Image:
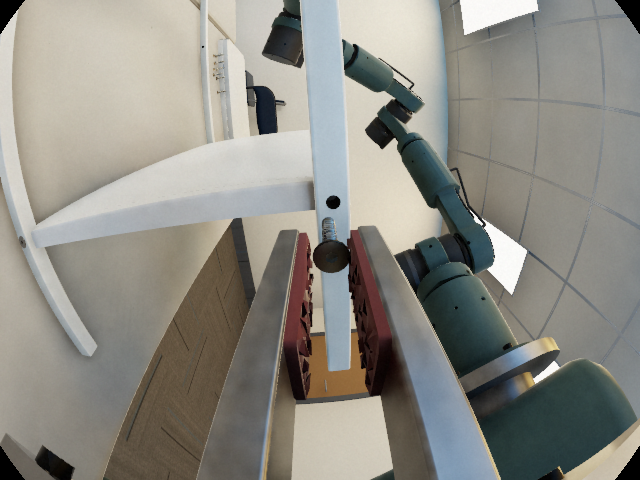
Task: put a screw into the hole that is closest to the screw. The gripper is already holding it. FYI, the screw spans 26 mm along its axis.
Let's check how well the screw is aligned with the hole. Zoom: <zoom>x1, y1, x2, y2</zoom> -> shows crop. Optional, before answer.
<zoom>270, 170, 370, 270</zoom>
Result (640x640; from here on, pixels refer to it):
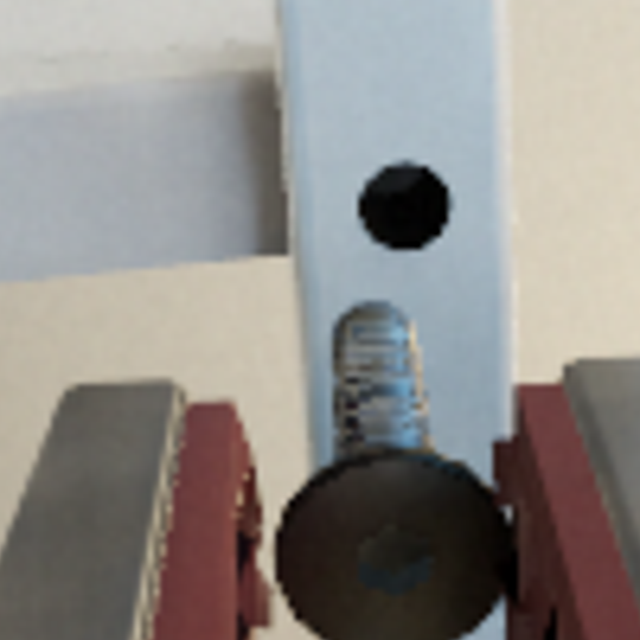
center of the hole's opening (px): [404, 207]
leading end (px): [372, 337]
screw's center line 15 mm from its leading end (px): [383, 452]
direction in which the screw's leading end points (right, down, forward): [-0.01, -0.43, 0.90]
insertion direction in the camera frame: [-0.07, -0.45, 0.89]
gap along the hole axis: 20.5 mm
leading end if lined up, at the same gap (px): [446, 322]
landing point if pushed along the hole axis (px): [343, 219]

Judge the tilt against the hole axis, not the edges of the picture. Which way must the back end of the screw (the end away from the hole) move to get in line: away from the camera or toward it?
Away from the camera

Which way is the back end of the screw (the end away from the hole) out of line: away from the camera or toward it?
Toward it
